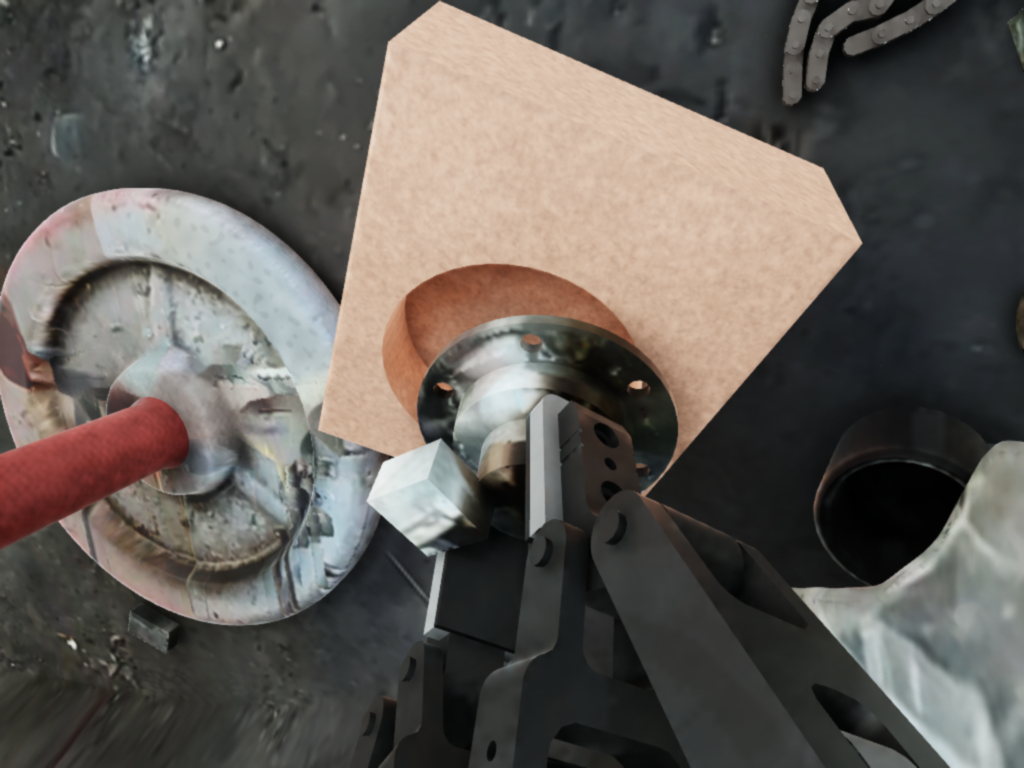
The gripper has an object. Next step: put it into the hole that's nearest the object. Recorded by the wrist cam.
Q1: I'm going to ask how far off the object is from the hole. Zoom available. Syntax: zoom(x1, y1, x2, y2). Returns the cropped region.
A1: zoom(250, 100, 860, 710)
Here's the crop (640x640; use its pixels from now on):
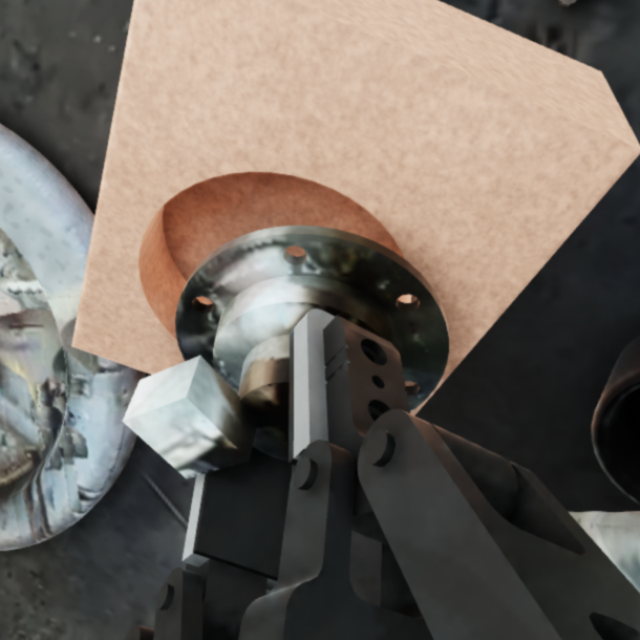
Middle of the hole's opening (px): [271, 292]
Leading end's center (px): [310, 336]
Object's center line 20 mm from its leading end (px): [300, 393]
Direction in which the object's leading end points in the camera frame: [0.15, -0.63, 0.76]
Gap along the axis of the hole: 10.3 mm
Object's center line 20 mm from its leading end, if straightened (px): [299, 395]
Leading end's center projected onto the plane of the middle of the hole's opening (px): [314, 310]
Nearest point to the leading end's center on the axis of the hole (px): [264, 318]

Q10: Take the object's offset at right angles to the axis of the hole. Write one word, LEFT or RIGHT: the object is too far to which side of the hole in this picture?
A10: RIGHT

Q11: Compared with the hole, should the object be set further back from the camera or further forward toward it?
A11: Further forward

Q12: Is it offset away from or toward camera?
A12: Away

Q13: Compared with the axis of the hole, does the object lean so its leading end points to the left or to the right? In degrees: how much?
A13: 0 degrees

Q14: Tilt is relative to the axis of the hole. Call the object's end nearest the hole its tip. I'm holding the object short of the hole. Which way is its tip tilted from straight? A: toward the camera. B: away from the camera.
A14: B

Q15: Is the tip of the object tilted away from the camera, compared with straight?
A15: Yes
